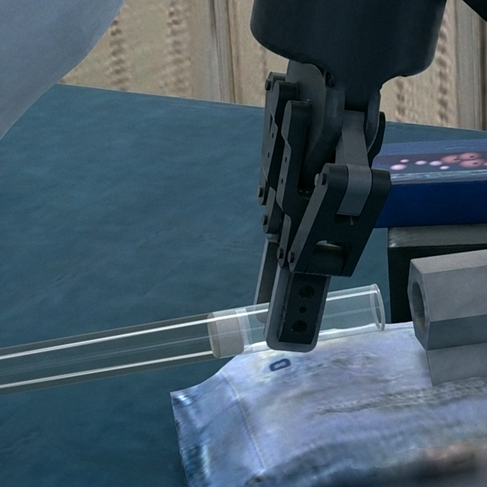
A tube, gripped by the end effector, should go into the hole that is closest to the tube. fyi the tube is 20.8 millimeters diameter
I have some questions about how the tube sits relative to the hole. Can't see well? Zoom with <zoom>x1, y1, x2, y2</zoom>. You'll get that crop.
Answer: <zoom>210, 190, 480, 460</zoom>
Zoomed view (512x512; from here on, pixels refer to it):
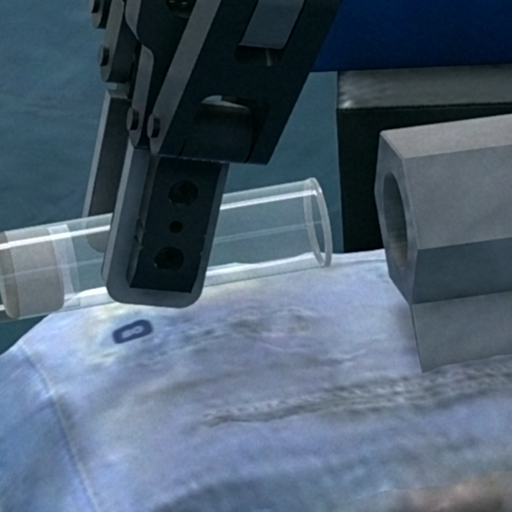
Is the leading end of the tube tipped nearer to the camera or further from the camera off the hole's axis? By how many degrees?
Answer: 0°
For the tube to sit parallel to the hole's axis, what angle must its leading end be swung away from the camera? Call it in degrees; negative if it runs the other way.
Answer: 0
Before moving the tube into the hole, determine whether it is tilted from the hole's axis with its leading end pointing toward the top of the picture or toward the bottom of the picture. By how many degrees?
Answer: 2° up
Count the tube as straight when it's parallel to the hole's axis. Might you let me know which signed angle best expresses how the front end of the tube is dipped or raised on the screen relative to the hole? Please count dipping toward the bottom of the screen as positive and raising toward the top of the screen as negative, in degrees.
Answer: -2°
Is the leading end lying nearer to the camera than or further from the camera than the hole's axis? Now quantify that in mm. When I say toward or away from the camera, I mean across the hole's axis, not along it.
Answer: 1.3 mm nearer
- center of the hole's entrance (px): (395, 219)
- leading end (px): (321, 222)
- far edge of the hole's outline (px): (385, 221)
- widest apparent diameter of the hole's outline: 99 px
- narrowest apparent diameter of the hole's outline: 21 px
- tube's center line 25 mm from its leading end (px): (213, 240)
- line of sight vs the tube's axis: 79°
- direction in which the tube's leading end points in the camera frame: [0.98, -0.16, 0.11]
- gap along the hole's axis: 17.3 mm
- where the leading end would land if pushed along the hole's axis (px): (395, 212)
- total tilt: 2°
